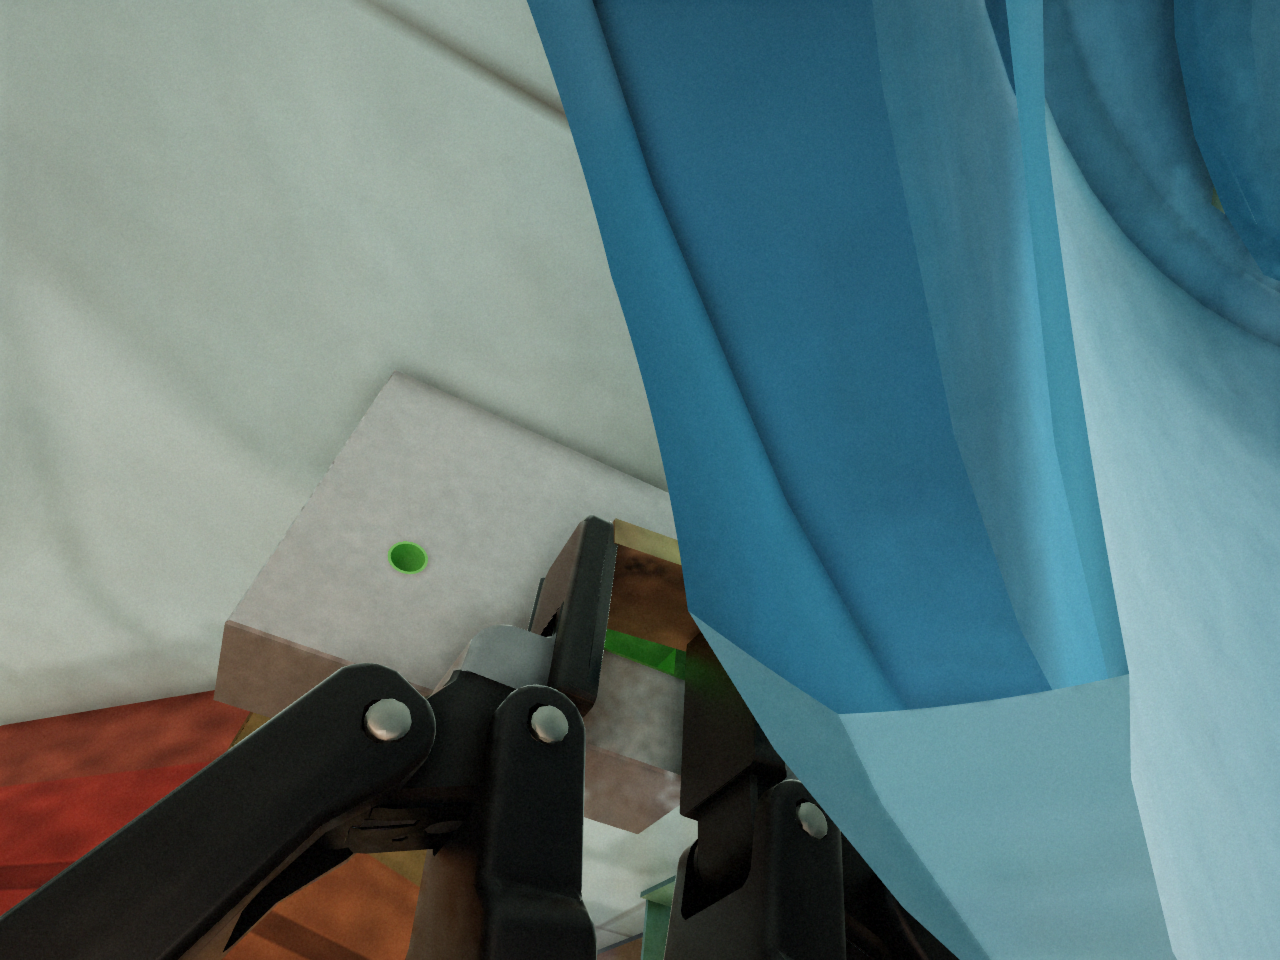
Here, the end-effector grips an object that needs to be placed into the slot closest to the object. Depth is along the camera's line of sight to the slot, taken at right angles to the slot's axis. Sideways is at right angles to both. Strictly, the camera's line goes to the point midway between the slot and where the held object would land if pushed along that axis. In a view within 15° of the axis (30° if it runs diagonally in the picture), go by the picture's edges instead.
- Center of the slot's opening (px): (612, 636)
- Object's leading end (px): (624, 621)
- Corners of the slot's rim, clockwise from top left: (549, 598), (676, 648), (674, 674), (543, 624)
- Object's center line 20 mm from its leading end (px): (674, 566)
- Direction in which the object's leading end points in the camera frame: [-0.47, 0.62, 0.63]
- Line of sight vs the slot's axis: 40°
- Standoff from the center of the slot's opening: 4 mm
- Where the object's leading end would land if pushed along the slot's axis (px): (616, 630)
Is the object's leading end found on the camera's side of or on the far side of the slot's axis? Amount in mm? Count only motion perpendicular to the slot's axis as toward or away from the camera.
Far side, 2 mm
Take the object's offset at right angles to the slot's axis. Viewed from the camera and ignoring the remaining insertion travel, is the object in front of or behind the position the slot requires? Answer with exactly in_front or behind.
behind
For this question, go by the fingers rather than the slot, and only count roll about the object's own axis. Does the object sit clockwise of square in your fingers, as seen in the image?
No
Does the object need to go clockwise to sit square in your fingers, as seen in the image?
Yes
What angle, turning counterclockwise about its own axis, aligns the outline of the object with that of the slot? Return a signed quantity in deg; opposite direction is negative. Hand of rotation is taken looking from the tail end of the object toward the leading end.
-7
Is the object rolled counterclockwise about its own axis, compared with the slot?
Yes
